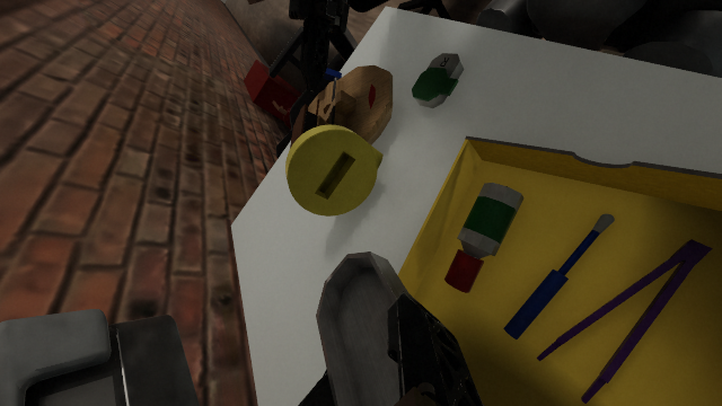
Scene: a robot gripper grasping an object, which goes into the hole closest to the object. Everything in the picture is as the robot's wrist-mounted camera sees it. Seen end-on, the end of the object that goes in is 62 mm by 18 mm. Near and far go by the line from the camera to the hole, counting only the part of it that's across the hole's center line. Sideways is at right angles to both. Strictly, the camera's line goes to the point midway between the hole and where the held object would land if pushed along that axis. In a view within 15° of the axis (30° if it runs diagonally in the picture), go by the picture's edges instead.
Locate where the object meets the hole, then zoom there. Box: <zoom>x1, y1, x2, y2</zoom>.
<zoom>150, 76, 480, 406</zoom>
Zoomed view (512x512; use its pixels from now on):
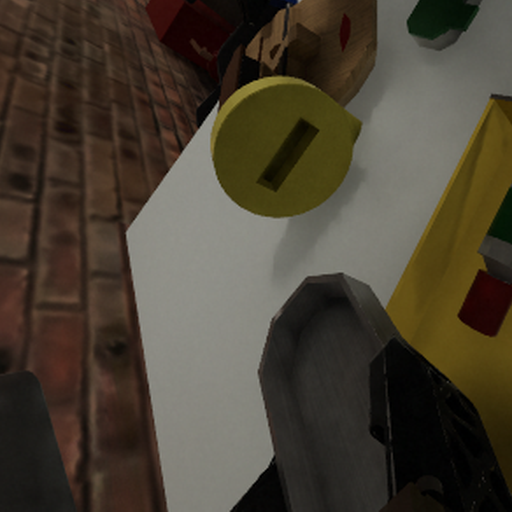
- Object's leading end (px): (303, 303)
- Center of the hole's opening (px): (287, 156)
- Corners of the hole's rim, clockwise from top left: (300, 117), (319, 130), (275, 192), (255, 182)
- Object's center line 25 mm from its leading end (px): (318, 343)
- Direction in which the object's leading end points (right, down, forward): [-0.32, -0.46, 0.83]
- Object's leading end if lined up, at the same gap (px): (362, 264)
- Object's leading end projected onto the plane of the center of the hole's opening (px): (251, 179)
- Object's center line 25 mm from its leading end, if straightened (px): (319, 342)
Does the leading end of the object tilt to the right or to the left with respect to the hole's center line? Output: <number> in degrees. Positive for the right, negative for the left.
1
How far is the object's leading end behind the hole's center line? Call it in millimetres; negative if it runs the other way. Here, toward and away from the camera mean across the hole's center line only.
3.0
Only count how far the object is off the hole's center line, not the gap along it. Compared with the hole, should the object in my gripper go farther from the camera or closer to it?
It should go closer to the camera.
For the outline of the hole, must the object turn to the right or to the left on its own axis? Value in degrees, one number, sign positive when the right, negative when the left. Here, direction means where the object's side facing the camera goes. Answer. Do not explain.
-2
